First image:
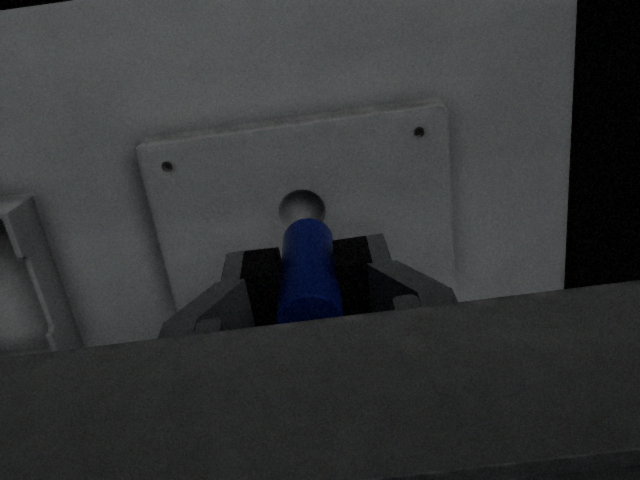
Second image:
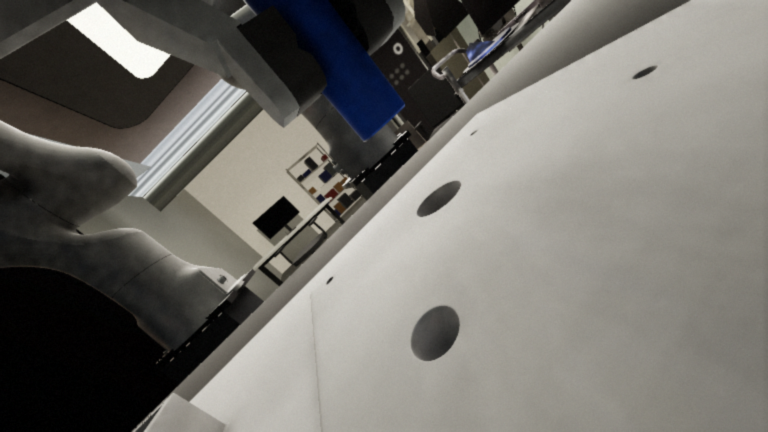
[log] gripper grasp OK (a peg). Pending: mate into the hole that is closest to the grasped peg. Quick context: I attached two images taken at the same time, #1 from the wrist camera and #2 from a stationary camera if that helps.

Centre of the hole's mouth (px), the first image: [302, 212]
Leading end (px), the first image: [308, 241]
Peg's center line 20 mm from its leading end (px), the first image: [309, 269]
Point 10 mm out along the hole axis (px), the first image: [302, 221]
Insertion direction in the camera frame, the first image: [-0.04, -0.37, 0.93]
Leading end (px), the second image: [384, 124]
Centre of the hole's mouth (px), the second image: [437, 198]
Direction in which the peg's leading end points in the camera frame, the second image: [0.65, 0.70, 0.29]
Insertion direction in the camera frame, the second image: [0.65, 0.72, 0.25]
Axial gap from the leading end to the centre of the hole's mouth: 28.5 mm
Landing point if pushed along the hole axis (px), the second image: [441, 194]
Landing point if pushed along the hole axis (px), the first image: [306, 212]

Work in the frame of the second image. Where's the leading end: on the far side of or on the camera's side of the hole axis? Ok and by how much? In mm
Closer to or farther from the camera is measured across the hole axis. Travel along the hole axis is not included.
0.3 mm to the far side

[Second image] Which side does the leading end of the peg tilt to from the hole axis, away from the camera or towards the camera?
Away

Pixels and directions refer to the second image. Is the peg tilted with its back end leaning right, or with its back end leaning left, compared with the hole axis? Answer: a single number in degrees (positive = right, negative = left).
0

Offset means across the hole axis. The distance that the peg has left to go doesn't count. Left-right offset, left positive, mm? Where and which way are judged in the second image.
-1.7 mm

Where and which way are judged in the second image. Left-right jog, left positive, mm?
1.7 mm
